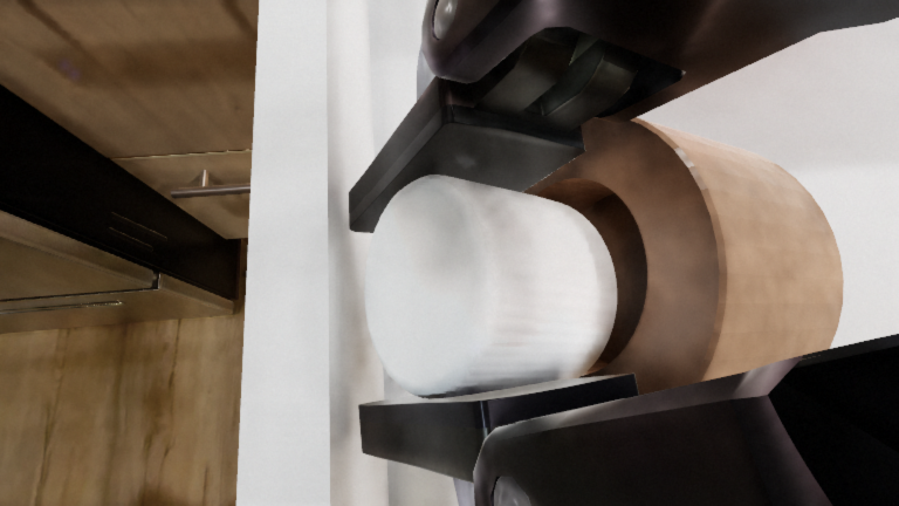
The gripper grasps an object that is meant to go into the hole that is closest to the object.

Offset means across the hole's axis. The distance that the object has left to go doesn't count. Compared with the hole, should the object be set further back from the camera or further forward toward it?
Further forward
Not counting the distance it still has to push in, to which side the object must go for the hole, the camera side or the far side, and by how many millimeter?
To the camera side, 3 mm.
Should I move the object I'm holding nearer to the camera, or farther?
I should move it nearer.
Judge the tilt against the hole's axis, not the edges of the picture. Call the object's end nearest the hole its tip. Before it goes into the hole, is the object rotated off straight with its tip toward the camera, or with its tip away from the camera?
It's rotated with its tip away from the camera.
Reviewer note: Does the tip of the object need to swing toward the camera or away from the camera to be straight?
The tip needs to swing 8° toward the camera.
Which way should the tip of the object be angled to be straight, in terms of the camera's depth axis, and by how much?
Toward the camera, 8°
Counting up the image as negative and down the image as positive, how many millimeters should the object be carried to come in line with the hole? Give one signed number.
-3 mm
